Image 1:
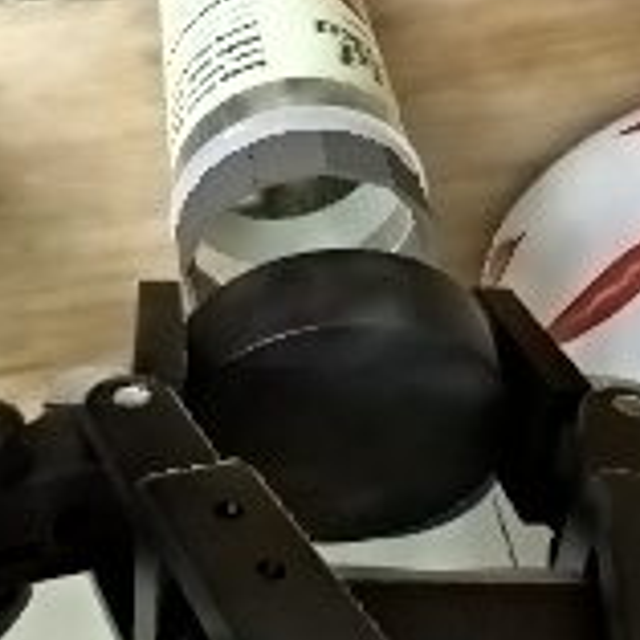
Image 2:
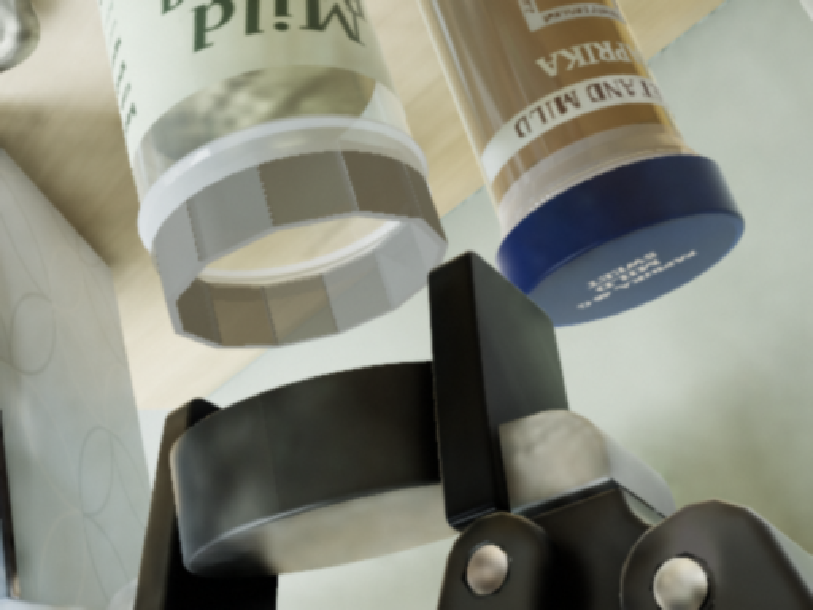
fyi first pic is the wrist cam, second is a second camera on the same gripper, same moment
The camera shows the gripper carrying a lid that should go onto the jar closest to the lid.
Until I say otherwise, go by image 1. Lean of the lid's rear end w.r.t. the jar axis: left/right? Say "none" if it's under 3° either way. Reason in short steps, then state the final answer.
Leading end at (327, 371)
10 mm back along its center line: (335, 419)
If it were straight, that would be at (337, 422)
The difference has a component of 1.0 px left
At about 6.65 px/mm, that's 1.0 / 6.65 = 0.2 mm
Its rear end leans asin(0.2 / 10) = 1° that way, so its leading end points right
So: none

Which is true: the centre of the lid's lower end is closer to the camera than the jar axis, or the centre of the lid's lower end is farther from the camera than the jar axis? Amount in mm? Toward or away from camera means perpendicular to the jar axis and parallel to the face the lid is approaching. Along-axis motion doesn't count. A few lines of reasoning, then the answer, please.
Image 1: leading end at (327, 371), jar at (308, 269)
Image 2: leading end at (348, 429), jar at (311, 289)
Let g be the gap along the axis, d the offset away from image 1's camera, and s the offset to the right in image 1
s ≈ -0.2 mm
In image 1 it looks 16.6 mm out along the axis: 0.71 g + 0.7 d = 16.6
In image 2 it looks -0.3 mm across the axis (right is positive): 0.79 d + 0.61 s = -0.3
Solving: g = 23.6 mm, d = -0.2 mm
So: Closer, 0.2 mm

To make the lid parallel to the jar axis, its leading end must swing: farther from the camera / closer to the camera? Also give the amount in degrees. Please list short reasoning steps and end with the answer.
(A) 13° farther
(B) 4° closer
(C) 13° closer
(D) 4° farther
Leading end at (327, 371)
10 mm back along its center line: (335, 419)
If it were straight, that would be at (337, 422)
The difference has a component of 2.9 px closer to the camera
At about 3.92 px/mm, that's 2.9 / 3.92 = 0.7 mm
Its rear end leans asin(0.7 / 10) = 4° that way, so its leading end points farther from the camera
So: B
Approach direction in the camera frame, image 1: [-0.03, -0.71, 0.71]
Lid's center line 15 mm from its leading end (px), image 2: (368, 530)
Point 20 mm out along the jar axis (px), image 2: (344, 406)
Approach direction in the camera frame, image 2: [-0.28, -0.89, 0.37]
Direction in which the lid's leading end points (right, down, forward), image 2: [-0.22, -0.89, 0.40]
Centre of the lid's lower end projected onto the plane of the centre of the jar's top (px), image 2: (309, 289)
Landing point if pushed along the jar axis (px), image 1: (306, 269)

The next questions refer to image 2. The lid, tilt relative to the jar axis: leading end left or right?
Right

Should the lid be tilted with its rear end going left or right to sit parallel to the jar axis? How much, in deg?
Right, 4°

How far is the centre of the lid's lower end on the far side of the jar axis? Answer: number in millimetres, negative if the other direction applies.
0.1

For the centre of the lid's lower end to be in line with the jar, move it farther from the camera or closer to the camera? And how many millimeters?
Closer, 0.1 mm
